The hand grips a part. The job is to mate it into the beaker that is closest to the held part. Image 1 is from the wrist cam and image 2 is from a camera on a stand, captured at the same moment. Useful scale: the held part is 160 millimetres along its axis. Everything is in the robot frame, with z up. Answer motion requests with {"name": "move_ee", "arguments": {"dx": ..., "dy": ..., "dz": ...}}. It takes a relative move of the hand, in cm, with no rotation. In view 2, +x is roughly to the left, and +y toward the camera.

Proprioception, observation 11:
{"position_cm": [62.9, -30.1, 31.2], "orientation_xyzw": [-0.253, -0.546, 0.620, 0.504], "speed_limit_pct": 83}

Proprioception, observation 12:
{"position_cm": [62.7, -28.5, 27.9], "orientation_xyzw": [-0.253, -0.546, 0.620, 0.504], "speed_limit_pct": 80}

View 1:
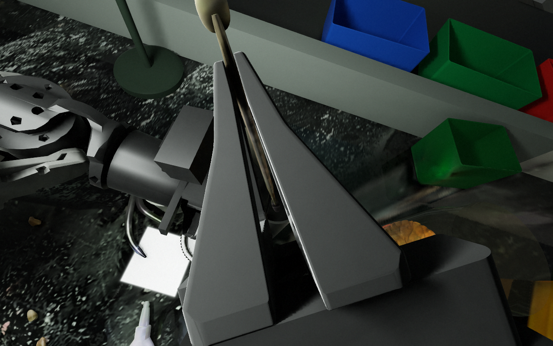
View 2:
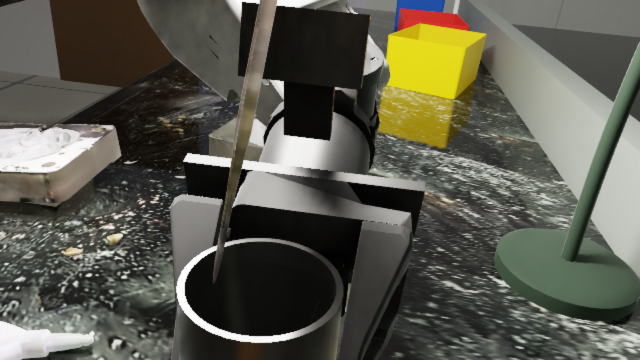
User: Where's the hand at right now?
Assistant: [62.7, -28.5, 27.9]

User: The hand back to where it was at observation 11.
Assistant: {"name": "move_ee", "arguments": {"dx": 0.2, "dy": -1.6, "dz": 3.3}}

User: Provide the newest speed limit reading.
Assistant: 80%

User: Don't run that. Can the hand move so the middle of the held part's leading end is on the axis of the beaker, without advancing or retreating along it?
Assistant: {"name": "move_ee", "arguments": {"dx": -1.3, "dy": -0.2, "dz": 0.0}}

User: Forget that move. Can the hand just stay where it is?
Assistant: {"name": "move_ee", "arguments": {"dx": 0.0, "dy": 0.0, "dz": 0.0}}
